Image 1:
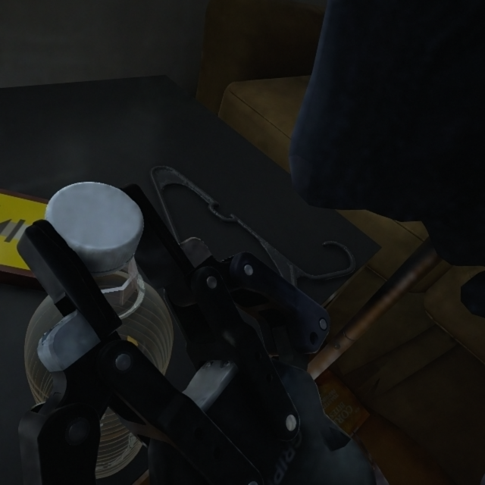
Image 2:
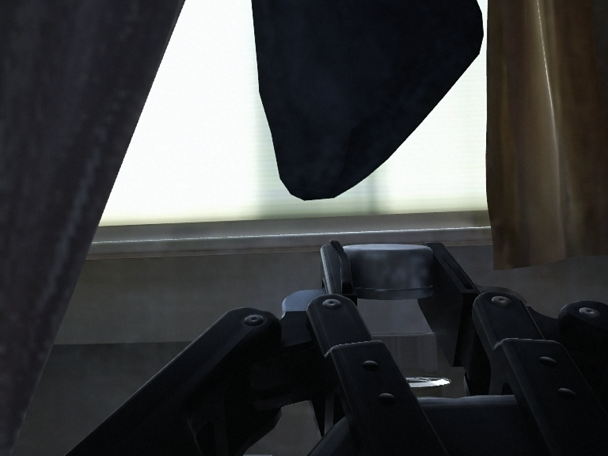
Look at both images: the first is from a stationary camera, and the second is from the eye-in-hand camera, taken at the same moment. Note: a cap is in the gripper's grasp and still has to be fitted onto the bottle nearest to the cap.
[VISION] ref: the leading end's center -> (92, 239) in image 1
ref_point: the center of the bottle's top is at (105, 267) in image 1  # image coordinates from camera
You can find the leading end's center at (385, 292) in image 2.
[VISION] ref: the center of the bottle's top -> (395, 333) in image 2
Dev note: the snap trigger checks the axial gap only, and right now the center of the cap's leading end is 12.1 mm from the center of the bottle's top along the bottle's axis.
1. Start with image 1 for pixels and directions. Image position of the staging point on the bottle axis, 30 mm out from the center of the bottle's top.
(106, 206)

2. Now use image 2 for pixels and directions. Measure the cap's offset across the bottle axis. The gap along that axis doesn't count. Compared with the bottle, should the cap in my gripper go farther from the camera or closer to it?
It should go closer to the camera.

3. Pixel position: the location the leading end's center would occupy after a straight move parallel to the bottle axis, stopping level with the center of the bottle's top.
(387, 333)

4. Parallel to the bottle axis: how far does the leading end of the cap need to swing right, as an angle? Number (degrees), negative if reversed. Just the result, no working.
+2

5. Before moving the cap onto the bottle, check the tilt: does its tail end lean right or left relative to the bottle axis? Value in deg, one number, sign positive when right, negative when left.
+2

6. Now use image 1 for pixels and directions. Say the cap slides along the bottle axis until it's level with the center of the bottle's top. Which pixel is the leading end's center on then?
(93, 262)

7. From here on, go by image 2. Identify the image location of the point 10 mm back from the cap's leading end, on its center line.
(385, 260)

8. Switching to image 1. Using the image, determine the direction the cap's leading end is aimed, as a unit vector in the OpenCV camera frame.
[-0.43, 0.55, 0.72]

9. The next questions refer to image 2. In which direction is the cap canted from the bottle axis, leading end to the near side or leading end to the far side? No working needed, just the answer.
Far side

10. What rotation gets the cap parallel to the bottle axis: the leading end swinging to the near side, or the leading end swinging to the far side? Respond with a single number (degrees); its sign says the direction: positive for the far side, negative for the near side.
-10

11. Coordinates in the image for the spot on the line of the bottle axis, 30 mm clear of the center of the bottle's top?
(390, 232)

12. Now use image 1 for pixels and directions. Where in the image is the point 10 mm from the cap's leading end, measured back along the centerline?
(96, 222)

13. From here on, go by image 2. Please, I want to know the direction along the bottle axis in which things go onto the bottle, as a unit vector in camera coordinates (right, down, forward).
[0.02, 0.99, -0.15]

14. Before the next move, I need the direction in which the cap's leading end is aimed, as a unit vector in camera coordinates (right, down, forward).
[0.01, 1.00, 0.03]

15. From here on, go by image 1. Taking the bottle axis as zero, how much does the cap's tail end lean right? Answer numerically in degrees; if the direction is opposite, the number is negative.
+7

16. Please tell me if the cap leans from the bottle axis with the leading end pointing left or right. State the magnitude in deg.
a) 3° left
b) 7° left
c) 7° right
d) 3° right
b

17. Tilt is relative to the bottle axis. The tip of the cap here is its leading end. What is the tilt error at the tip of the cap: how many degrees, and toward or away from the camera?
8° away from the camera

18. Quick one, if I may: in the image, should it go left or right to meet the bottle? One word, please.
right

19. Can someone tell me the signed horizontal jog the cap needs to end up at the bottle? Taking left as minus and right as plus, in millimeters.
+4.0 mm
